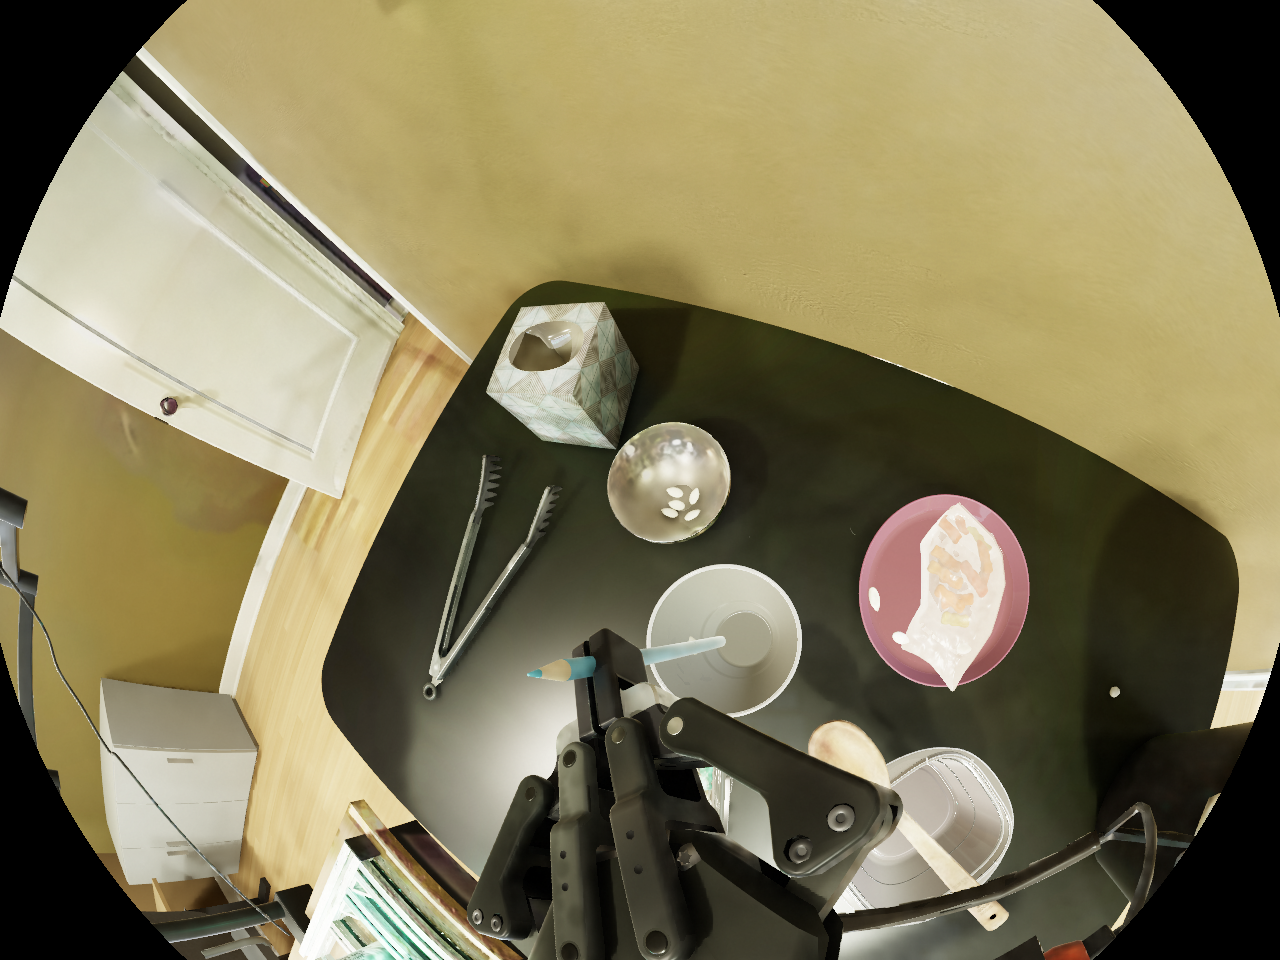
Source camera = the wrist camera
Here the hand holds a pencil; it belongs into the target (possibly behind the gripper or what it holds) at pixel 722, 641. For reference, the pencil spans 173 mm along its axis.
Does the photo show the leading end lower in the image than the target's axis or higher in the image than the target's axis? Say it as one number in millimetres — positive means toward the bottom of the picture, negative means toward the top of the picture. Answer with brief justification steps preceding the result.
Leading end at (721, 641), target at (722, 641)
Gap along the axis ≈ 5.5 mm
Pushed straight in, it lands at (722, 641)
Its miss has a component of 0.1 px toward the top of the picture
Scale that way ≈ 1.59 px/mm
Offset = 0.1 / 1.59 = 0.1 mm
=> -0.1
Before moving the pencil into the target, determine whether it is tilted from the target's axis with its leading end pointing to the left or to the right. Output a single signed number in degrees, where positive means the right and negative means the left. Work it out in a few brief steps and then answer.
Leading end at (721, 641)
50 mm back along its center line: (691, 647)
If it were straight, that would be at (707, 642)
The difference has a component of 16.3 px to the left
At about 1.96 px/mm, that's 16.3 / 1.96 = 8.3 mm
Its rear end leans asin(8.3 / 50) = 10° that way, so its leading end points to the right
=> 10
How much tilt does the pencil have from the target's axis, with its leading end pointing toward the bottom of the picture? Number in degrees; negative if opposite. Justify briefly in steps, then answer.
Leading end at (721, 641)
50 mm back along its center line: (691, 647)
If it were straight, that would be at (707, 642)
The difference has a component of 4.7 px toward the bottom of the picture
At about 1.96 px/mm, that's 4.7 / 1.96 = 2.4 mm
Its rear end leans asin(2.4 / 50) = 3° that way, so its leading end points toward the top of the picture
=> -3
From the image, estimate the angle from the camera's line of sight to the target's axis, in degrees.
7 degrees
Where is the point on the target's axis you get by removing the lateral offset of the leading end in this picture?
(721, 641)
